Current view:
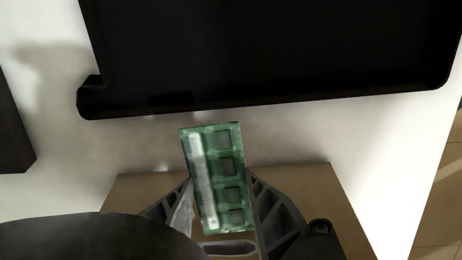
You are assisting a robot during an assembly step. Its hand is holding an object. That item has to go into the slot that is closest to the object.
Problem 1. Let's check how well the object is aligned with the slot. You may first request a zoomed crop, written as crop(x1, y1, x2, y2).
crop(120, 50, 330, 260)
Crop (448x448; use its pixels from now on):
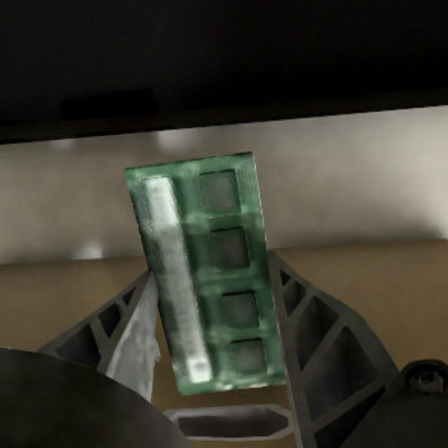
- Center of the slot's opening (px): (224, 423)
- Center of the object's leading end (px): (232, 388)
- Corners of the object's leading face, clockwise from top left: (179, 393), (286, 381), (286, 384), (179, 396)
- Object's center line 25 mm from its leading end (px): (218, 313)
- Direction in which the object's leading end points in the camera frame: [0.14, 0.89, 0.44]
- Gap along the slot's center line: 10.7 mm
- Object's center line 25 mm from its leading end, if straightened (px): (225, 317)
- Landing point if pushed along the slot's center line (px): (235, 416)

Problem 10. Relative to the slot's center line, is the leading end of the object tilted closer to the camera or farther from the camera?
Closer

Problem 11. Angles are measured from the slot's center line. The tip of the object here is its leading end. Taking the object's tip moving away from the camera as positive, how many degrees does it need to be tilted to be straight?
4°

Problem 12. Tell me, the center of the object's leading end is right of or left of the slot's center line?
Right

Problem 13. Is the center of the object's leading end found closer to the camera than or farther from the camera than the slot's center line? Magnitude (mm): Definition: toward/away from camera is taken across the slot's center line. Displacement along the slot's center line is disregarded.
1.9 mm farther

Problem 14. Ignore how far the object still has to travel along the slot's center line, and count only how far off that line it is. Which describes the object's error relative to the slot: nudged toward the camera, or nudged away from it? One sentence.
It's nudged away from the camera.
